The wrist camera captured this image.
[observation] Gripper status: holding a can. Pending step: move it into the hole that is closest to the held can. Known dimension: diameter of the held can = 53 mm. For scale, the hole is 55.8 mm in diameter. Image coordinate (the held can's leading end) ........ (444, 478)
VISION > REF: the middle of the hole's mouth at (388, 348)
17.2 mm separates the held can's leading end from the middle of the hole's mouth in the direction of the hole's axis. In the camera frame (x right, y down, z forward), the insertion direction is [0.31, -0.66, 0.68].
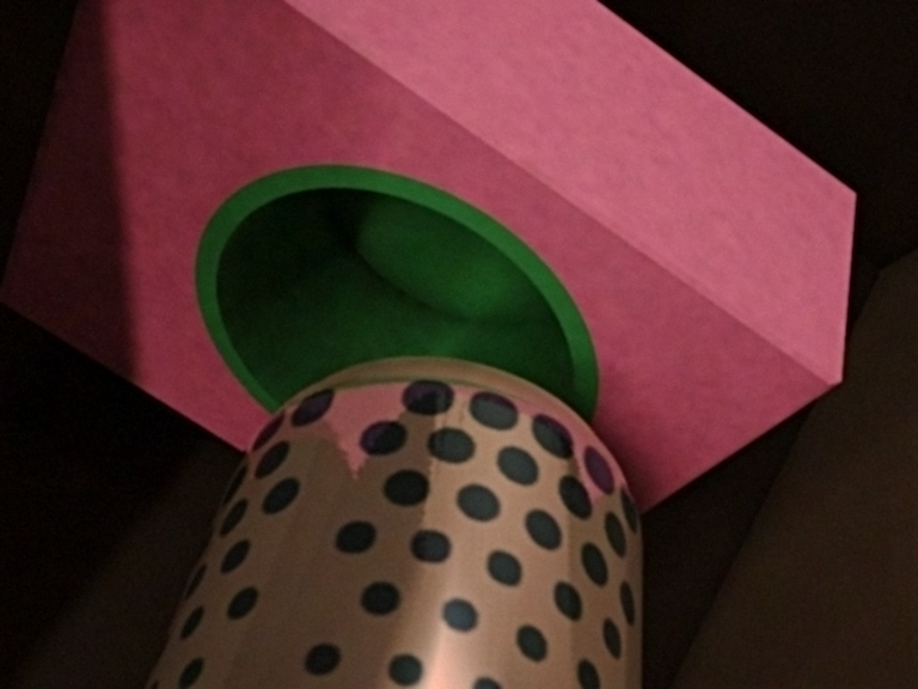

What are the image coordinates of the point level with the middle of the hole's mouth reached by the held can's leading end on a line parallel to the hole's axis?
(482, 390)

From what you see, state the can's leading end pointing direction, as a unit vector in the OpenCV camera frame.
[0.14, -0.66, 0.74]

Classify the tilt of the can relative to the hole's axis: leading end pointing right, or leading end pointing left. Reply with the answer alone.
left

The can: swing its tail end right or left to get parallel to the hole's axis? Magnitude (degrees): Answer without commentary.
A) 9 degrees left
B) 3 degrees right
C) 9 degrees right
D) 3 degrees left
A

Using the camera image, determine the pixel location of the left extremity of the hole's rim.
(217, 265)

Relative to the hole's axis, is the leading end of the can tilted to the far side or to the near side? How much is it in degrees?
5 degrees to the far side

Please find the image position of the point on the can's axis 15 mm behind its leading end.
(426, 569)

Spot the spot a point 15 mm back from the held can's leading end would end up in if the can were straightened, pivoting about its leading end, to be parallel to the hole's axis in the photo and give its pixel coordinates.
(406, 568)
